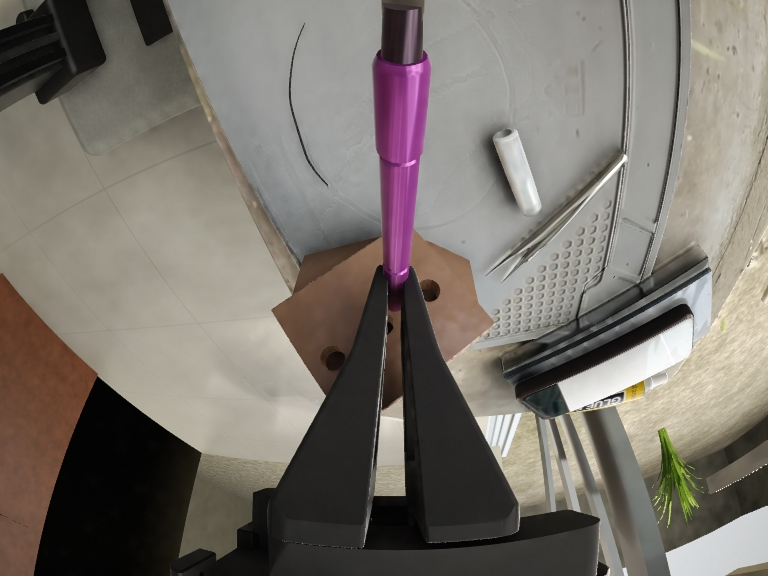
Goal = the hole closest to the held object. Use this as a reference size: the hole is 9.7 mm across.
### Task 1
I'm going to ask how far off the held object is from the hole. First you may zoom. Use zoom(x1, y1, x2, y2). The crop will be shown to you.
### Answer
zoom(340, 250, 440, 350)
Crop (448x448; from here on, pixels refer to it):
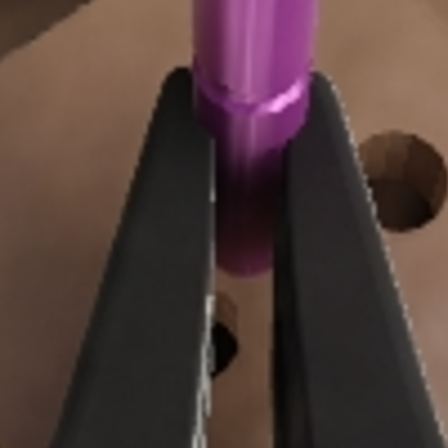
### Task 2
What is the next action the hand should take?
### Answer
Tilt the held object's tail end 3 deg towards the camera, pivoting on its leading end. Move the held object 5.4 mm left and 3.8 mm towards the camera. Then push it straight in.
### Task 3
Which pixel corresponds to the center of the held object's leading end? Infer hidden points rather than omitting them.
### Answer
(245, 245)
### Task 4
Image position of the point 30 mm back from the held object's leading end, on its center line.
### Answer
(251, 72)
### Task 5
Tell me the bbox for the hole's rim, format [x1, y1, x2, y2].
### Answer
[130, 276, 243, 385]
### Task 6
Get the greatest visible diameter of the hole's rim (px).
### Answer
113 px
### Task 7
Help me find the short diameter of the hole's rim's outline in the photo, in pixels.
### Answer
107 px
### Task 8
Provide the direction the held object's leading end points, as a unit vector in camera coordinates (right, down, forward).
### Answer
[0.02, 0.41, 0.91]
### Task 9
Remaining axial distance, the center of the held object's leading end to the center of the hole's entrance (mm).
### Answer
11.4 mm
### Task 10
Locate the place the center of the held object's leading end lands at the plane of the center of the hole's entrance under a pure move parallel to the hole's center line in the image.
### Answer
(245, 285)
